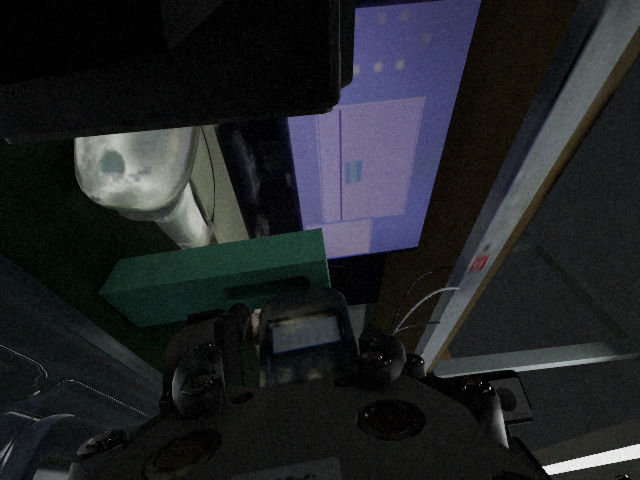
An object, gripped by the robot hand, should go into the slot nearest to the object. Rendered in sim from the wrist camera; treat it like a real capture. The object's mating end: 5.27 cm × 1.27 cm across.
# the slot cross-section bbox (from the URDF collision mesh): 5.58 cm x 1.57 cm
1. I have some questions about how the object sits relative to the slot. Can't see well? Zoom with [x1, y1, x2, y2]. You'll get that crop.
[160, 210, 430, 480]
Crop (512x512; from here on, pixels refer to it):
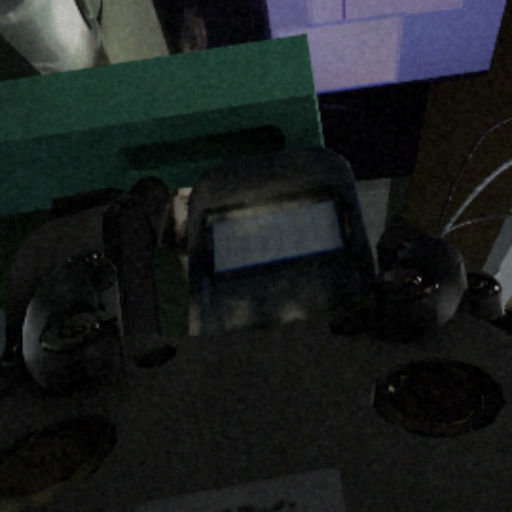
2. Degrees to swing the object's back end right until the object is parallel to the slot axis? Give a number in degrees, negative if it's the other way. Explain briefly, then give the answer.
Leading end at (267, 158)
30 mm back along its center line: (278, 248)
If it were straight, that would be at (271, 243)
The difference has a component of 7.9 px right
At about 3.4 px/mm, that's 7.9 / 3.4 = 2.3 mm
Its back end leans asin(2.3 / 30) = 4° that way, so its leading end points left
So: -4
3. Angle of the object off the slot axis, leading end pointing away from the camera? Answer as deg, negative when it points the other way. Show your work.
If it were straight, the object would be seen about 54° from end-on
It's seen about 62° from end-on
Its back end leans 62 - 54 = 8° away from the camera, so its leading end points towards the camera
So: -8
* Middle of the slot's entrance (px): (201, 150)
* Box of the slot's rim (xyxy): [110, 123, 287, 176]
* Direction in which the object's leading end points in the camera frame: [-0.15, -0.76, 0.63]
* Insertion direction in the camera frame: [-0.09, -0.67, 0.73]
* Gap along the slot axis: 3.5 mm
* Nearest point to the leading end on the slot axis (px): (201, 159)
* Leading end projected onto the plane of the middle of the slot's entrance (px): (267, 150)
